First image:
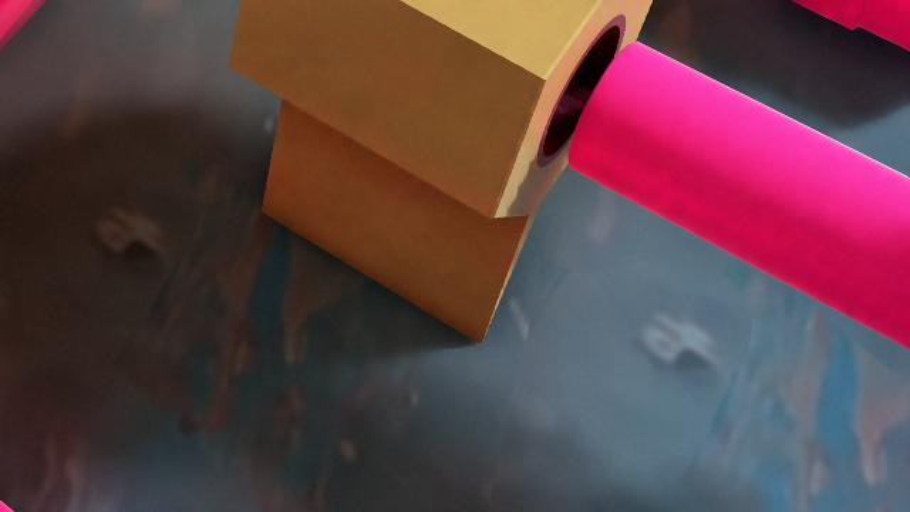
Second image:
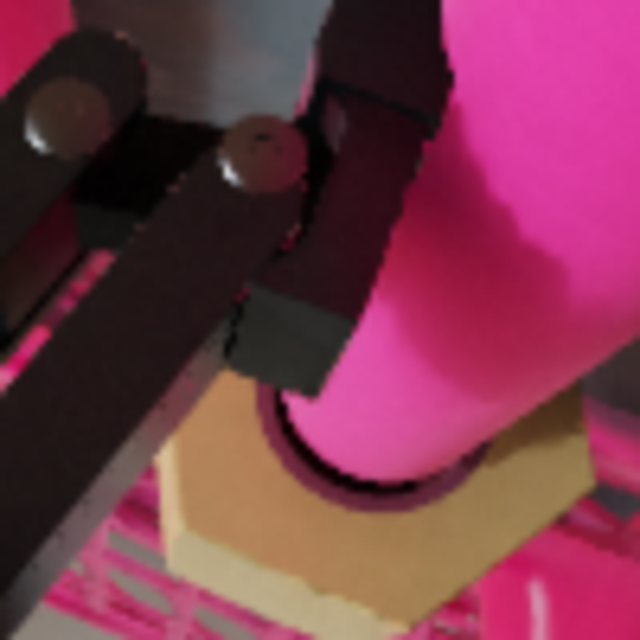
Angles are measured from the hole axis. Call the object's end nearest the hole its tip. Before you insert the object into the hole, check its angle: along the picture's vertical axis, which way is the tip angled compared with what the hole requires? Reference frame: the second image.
Up
